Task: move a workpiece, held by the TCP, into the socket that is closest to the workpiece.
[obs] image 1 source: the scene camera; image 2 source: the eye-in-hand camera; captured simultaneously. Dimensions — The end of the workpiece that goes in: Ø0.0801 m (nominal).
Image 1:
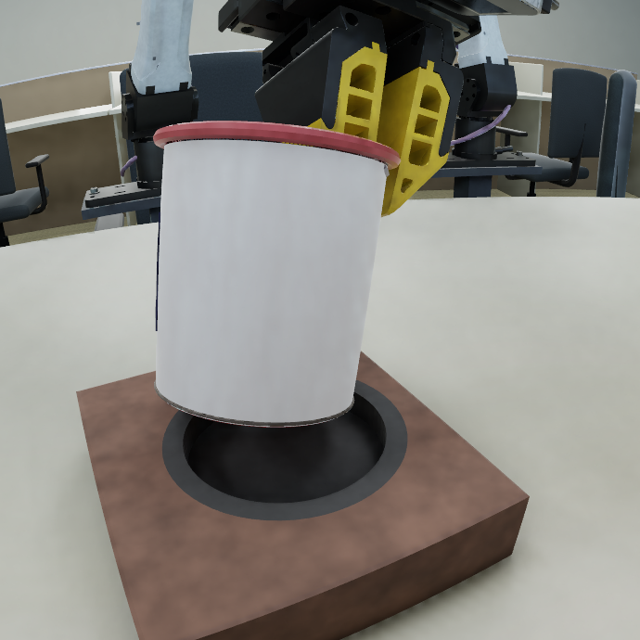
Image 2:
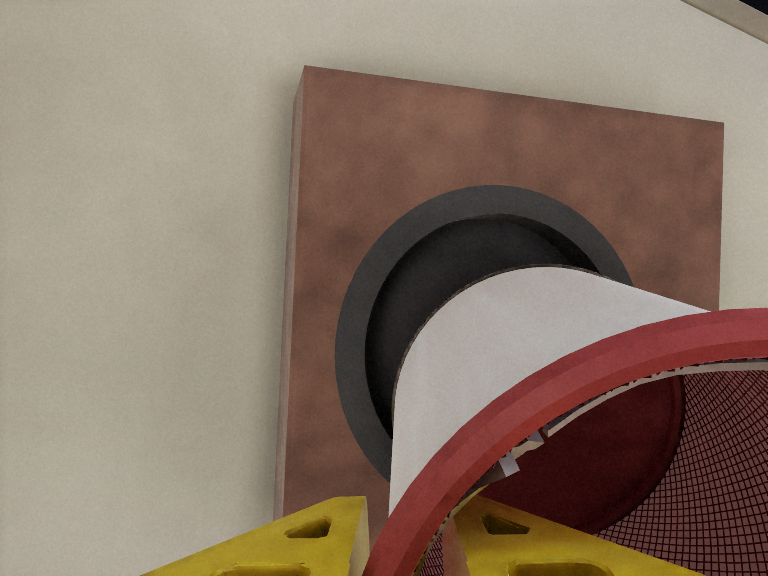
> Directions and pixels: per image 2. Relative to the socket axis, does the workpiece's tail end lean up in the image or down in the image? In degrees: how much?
14 degrees down
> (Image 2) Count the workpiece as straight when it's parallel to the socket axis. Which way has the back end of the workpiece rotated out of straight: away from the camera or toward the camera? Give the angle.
Toward the camera, 11°
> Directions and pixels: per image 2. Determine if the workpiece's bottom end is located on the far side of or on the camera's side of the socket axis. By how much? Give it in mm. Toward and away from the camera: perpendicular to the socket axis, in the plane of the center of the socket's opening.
9 mm to the far side
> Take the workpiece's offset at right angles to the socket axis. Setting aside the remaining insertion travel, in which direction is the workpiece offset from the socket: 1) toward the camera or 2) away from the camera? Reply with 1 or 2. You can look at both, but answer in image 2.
2
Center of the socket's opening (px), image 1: (284, 431)
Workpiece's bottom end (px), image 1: (254, 392)
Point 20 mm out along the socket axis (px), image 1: (281, 389)
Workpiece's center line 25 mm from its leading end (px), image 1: (259, 331)
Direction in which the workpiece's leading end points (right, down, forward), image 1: [-0.10, 0.96, 0.27]
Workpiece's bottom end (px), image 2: (537, 408)
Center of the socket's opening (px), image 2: (500, 351)
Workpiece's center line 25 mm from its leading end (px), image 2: (563, 445)
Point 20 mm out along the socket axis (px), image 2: (533, 358)
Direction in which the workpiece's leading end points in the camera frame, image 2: [0.01, -0.16, 0.99]
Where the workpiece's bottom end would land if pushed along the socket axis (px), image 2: (517, 401)
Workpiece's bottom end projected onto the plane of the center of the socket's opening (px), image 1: (256, 417)
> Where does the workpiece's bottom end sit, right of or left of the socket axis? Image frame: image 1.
Left
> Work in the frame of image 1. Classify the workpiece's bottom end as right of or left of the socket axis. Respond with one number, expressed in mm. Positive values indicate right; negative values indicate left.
-11
